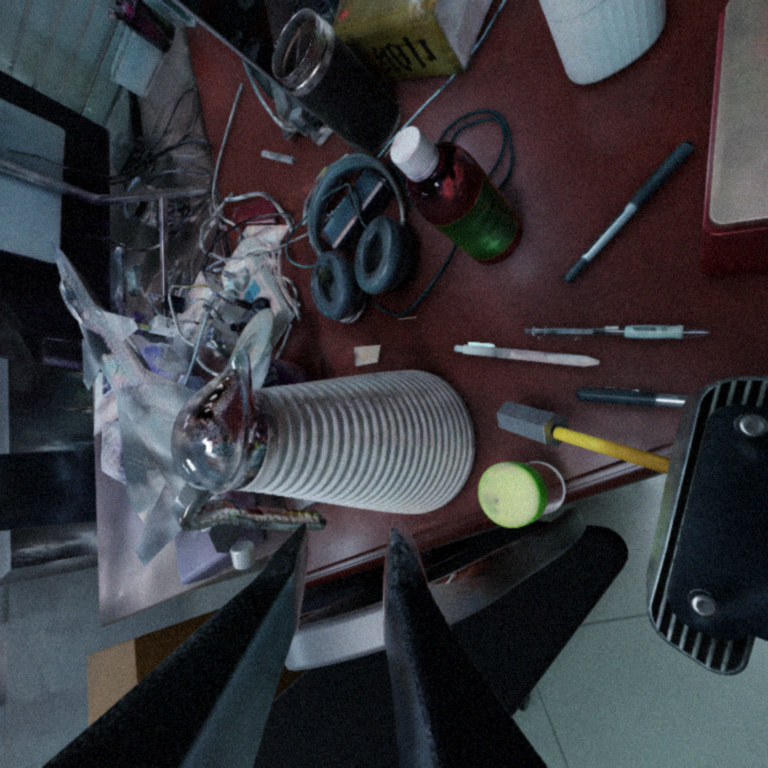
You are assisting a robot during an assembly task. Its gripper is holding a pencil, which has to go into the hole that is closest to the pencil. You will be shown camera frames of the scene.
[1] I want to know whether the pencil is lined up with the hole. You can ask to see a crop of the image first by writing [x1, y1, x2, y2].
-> [520, 380, 620, 480]
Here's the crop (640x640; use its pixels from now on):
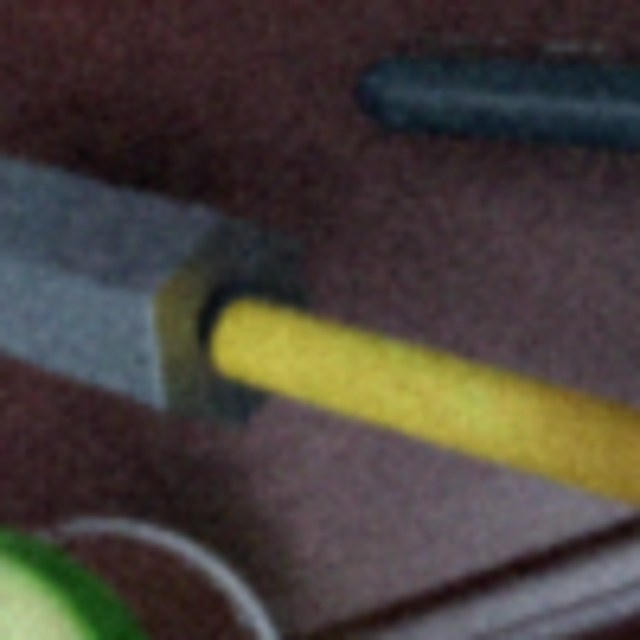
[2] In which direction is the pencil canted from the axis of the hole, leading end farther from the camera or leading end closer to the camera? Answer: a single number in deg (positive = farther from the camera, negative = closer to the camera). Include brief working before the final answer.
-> Leading end at [242, 338]
30 mm back along its center line: [476, 408]
If it were straight, that would be at [471, 409]
The difference has a component of 4.5 px farther from the camera
At about 6.48 px/mm, that's 4.5 / 6.48 = 0.7 mm
Its back end leans asin(0.7 / 30) = 1° that way, so its leading end points closer to the camera
=> -1
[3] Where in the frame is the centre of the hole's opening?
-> [232, 321]
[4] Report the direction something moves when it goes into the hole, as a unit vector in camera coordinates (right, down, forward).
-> [-0.39, -0.13, 0.91]
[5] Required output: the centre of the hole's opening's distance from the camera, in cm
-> 32.1 cm
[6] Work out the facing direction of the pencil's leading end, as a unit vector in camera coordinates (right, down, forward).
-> [-0.42, -0.13, 0.90]
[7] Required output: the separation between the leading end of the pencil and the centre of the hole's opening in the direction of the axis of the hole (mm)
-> 2.0
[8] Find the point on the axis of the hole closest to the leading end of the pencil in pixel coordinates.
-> [245, 325]
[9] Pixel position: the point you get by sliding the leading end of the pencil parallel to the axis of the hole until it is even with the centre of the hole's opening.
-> [229, 334]
